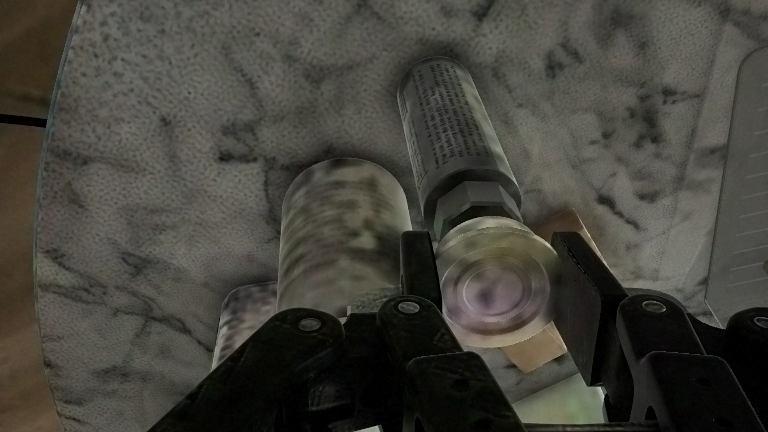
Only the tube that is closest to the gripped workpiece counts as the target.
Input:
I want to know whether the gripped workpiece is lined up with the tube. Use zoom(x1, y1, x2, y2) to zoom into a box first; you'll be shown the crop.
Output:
zoom(360, 160, 550, 350)
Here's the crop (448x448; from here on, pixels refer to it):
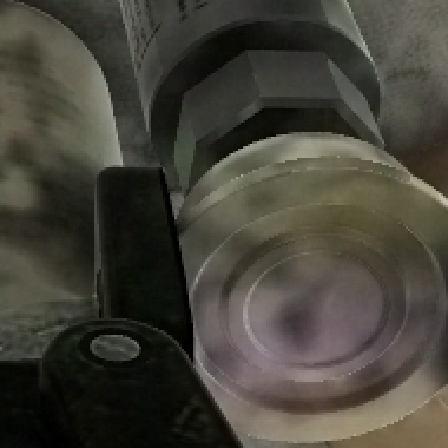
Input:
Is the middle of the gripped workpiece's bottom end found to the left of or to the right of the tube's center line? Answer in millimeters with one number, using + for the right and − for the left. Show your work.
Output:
Leading end at (300, 242), tube at (284, 174)
Gap along the axis ≈ 11.3 mm
Pushed straight on, it lands at (280, 177)
Its miss has a component of 4.8 px to the left
Scale that way ≈ 8.73 px/mm
Offset = 4.8 / 8.73 = 0.5 mm
Final answer: -0.5
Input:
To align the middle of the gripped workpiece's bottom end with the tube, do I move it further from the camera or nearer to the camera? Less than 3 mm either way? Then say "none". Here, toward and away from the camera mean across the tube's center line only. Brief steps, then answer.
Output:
Leading end at (300, 242), tube at (284, 174)
Gap along the axis ≈ 11.3 mm
Pushed straight on, it lands at (280, 177)
Its miss has a component of 2.0 px further from the camera
Scale that way ≈ 6.51 px/mm
Offset = 2.0 / 6.51 = 0.3 mm
Final answer: none
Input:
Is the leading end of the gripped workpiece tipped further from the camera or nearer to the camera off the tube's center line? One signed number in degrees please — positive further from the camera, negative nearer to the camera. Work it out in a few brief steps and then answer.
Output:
If it were straight, the gripped workpiece would be seen about 44° from end-on
It's seen about 35° from end-on
Its rear end leans 44 - 35 = 9° nearer to the camera, so its leading end points further from the camera
Final answer: 9
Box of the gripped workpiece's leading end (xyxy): [170, 130, 431, 346]
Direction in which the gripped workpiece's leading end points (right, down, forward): [0.01, -0.51, 0.86]
